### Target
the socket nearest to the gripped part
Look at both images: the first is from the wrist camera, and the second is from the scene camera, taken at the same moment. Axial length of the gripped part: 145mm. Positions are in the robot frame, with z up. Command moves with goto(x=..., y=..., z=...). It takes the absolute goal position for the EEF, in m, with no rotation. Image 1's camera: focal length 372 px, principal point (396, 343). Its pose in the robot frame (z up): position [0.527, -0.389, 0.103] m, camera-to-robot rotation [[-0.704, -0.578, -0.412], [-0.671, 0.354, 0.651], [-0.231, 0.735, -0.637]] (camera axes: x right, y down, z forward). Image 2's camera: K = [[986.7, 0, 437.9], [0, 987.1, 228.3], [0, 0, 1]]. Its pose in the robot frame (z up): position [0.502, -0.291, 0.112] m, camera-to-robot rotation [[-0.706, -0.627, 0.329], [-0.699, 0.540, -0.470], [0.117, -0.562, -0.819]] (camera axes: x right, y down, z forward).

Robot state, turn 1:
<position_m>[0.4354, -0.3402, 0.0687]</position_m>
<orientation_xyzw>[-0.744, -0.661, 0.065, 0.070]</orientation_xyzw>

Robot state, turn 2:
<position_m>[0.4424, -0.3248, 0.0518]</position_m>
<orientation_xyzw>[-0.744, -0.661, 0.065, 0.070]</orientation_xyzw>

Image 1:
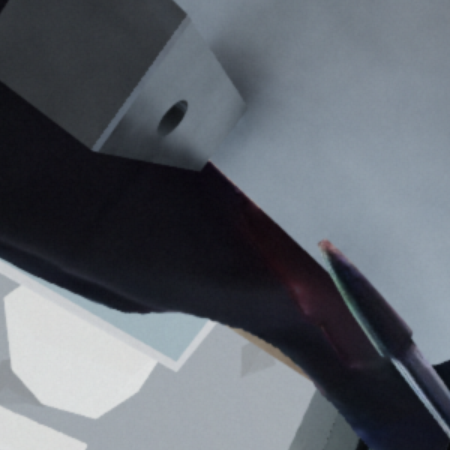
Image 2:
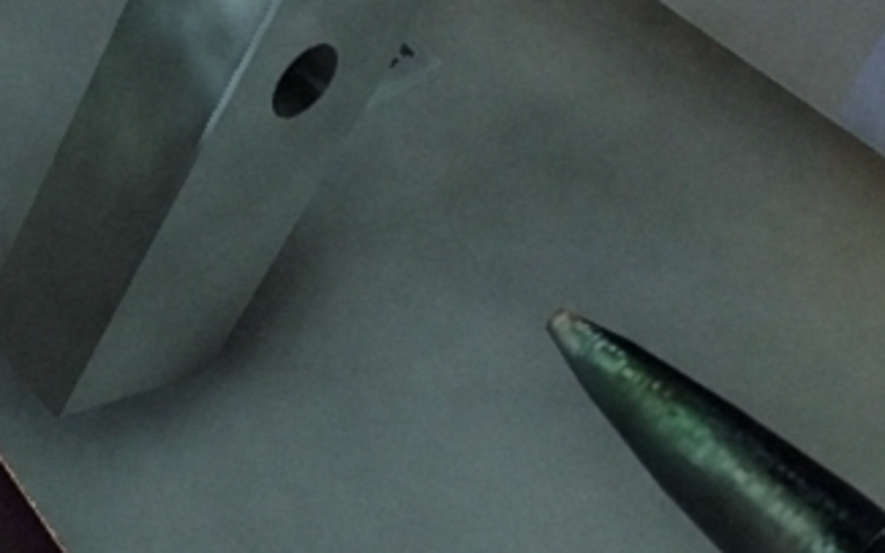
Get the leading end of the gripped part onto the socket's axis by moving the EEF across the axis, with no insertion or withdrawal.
goto(x=0.4424, y=-0.3251, z=0.0538)
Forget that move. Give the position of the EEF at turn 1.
[0.4354, -0.3402, 0.0687]
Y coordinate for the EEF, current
-0.3248 m
